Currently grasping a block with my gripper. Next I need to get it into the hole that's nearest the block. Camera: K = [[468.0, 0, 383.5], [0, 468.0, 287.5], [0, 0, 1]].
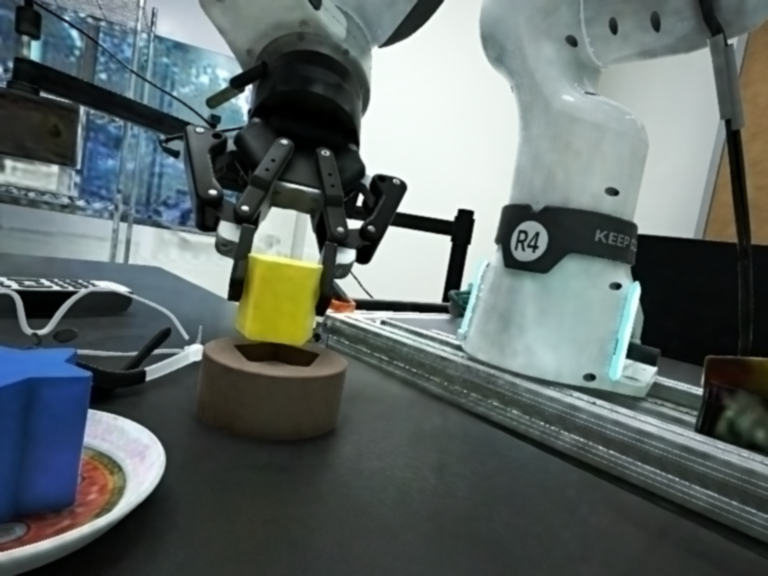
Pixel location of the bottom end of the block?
[274, 334]
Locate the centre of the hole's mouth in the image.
[278, 353]
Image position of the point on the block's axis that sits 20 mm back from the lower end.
[280, 297]
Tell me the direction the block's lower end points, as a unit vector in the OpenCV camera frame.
[-0.18, 0.98, 0.09]
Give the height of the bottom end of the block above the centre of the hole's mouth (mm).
9.1
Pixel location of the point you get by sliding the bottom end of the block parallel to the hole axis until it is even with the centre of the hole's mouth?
[271, 351]
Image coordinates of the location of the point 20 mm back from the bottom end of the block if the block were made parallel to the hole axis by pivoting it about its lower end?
[280, 297]
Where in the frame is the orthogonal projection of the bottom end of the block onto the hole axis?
[280, 336]
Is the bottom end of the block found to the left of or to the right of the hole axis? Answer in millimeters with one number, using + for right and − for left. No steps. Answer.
-3.4
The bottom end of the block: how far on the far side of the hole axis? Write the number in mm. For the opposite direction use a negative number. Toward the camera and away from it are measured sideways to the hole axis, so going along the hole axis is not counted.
1.9
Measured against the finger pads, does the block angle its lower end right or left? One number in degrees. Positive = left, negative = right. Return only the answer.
-1.8
